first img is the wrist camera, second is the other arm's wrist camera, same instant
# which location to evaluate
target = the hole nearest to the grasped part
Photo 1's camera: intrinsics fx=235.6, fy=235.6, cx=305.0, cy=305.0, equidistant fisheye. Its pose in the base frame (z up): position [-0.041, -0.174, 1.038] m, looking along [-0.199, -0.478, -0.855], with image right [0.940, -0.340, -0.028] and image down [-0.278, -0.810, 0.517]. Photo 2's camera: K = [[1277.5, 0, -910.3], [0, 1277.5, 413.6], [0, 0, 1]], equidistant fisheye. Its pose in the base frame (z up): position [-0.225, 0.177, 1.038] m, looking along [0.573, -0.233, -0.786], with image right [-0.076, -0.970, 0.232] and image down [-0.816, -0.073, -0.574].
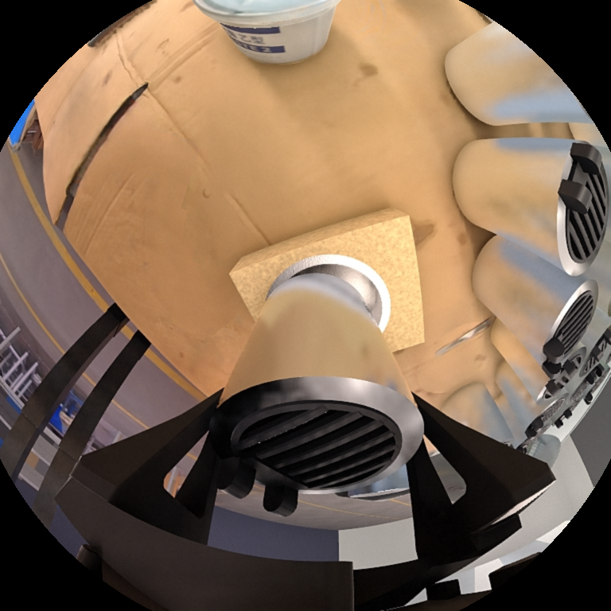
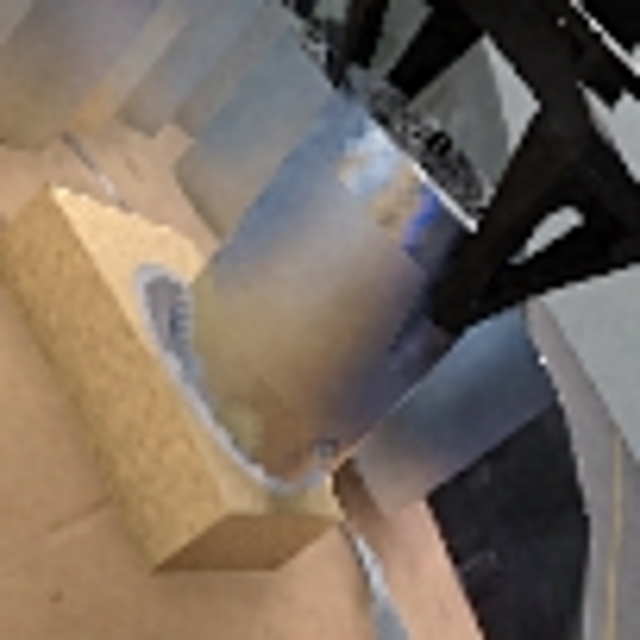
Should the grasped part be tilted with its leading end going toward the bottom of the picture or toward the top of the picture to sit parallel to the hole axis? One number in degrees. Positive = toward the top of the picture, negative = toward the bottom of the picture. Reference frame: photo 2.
5

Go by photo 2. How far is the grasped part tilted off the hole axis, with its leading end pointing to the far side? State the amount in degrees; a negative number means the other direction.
7
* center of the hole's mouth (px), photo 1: [328, 315]
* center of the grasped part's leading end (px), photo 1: [315, 326]
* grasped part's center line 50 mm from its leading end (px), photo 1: [316, 367]
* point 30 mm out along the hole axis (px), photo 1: [330, 340]
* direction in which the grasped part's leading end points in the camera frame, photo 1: [0.03, -0.38, 0.92]
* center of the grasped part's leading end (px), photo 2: [252, 388]
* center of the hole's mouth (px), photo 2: [221, 373]
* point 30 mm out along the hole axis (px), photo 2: [279, 320]
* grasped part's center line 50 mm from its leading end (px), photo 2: [338, 289]
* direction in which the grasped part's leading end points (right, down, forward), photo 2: [-0.09, 0.62, 0.78]
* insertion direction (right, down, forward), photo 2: [-0.23, 0.57, 0.79]
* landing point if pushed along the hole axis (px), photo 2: [238, 400]
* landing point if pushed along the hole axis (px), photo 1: [315, 321]

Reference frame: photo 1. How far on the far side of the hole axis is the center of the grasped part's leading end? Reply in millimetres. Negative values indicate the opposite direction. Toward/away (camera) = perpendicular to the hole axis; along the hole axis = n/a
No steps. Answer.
4.6

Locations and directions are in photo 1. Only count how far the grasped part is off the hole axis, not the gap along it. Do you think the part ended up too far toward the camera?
No

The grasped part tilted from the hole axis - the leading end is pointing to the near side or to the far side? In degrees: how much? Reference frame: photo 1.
far side, 9°

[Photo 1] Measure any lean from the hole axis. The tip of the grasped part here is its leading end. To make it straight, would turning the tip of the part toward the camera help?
Yes
